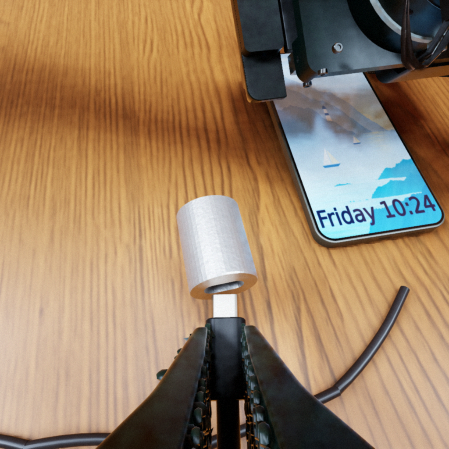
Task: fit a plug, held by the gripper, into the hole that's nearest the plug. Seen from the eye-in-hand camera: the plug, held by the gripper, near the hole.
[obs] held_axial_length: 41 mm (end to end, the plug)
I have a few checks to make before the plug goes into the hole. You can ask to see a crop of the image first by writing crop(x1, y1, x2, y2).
crop(140, 189, 400, 449)
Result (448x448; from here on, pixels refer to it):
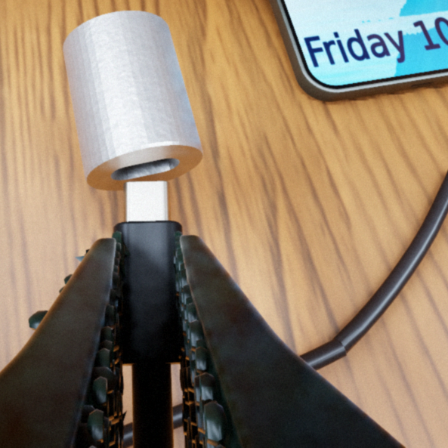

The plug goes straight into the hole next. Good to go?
Not yet. Tilt the plug's tail end 10.6° to the right, pivoting on its leading end. Then slide it straight in.
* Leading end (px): (146, 183)
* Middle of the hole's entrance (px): (145, 169)
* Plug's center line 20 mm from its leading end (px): (149, 302)
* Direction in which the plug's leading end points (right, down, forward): [-0.03, -0.87, 0.49]
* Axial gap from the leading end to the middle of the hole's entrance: 2.6 mm
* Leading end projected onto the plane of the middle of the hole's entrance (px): (143, 169)
